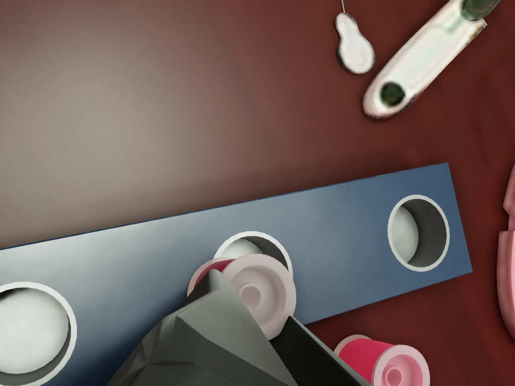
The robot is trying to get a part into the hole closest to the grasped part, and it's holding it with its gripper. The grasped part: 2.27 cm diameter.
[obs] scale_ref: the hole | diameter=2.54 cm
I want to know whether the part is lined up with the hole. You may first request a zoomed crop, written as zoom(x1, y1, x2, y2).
zoom(60, 106, 340, 386)
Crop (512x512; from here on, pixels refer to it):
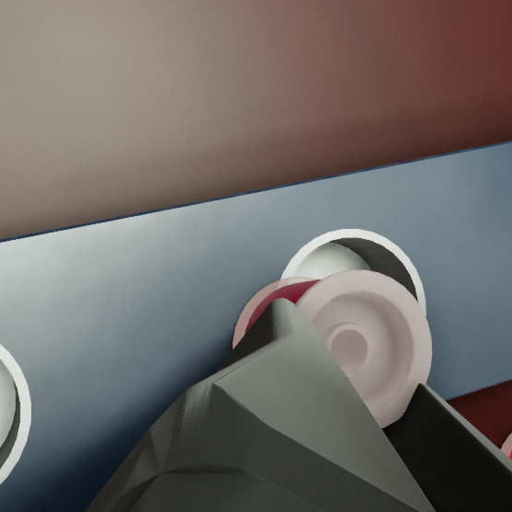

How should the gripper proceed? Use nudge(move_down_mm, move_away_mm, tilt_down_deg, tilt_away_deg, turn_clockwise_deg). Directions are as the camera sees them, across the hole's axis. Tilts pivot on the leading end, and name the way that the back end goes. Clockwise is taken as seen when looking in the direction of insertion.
nudge(-6.8, 9.7, 2, 0, 0)
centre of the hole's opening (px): (352, 310)
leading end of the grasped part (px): (297, 345)
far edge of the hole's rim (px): (418, 319)
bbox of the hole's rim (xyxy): [282, 237, 418, 385]
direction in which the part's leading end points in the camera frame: [-0.38, 0.15, 0.91]
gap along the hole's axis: 1.4 mm
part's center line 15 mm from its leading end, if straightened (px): (328, 350)
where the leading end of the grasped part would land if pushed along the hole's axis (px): (294, 344)
